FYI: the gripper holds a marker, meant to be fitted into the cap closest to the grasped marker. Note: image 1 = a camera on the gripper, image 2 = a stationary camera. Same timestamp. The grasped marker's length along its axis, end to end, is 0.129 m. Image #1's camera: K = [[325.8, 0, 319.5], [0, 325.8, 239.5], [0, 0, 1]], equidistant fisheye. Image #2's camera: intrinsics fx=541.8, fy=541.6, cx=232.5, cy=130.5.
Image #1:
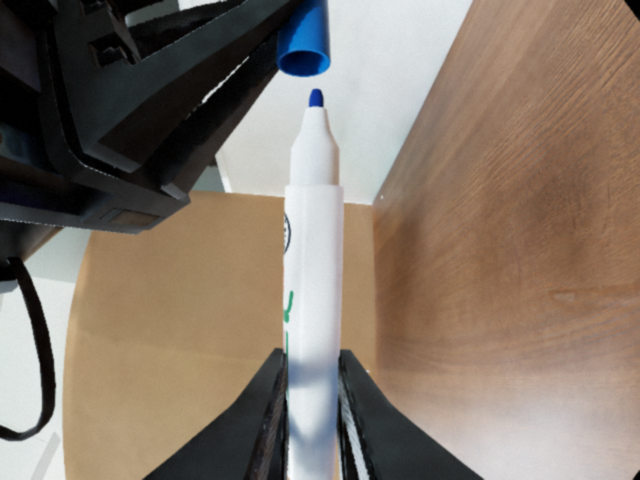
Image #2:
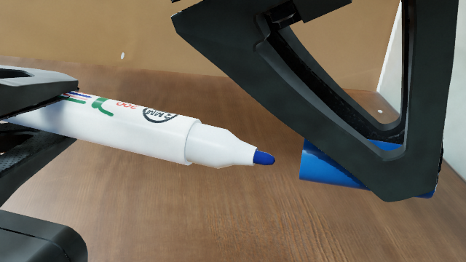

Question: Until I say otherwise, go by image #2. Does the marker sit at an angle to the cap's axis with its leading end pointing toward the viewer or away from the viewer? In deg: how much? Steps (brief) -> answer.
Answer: Leading end at [275, 161]
50 mm back along its center line: [132, 127]
If it were straight, that would be at [123, 137]
The difference has a component of 5.8 px away from the viewer
At about 1.09 px/mm, that's 5.8 / 1.09 = 5.3 mm
Its tail end leans asin(5.3 / 50) = 6° that way, so its leading end points toward the viewer
So: toward, 6 degrees
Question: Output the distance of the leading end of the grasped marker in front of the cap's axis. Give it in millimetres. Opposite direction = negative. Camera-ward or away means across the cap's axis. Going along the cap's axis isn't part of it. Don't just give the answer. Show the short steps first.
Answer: Image #2: leading end at [275, 161], cap at [302, 154]
Image #1: leading end at [316, 88], cap at [303, 63]
Let g be the gap along the axis, d the offset away from image #2's camera, and s the offset downward in image #2
s ≈ 3.3 mm
In image #2 it looks 8.1 mm out along the axis: 1.0 g - 0.04 d = 8.1
In image #1 it looks 6.9 mm out along the axis: 0.83 g + 0.51 d - 0.22 s = 6.9
Solving: g = 8.2 mm, d = 1.7 mm
So: -1.7
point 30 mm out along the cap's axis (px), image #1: [302, 162]
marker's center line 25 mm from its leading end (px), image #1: [314, 177]
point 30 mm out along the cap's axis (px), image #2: [207, 139]
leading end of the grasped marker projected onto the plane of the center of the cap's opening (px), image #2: [301, 165]
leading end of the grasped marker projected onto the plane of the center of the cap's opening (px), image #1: [316, 64]
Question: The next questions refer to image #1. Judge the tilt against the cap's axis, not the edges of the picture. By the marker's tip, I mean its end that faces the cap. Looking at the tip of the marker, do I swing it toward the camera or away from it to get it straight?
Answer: Away
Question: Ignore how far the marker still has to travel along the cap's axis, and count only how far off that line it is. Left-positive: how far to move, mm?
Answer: 3.6 mm
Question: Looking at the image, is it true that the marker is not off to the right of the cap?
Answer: No
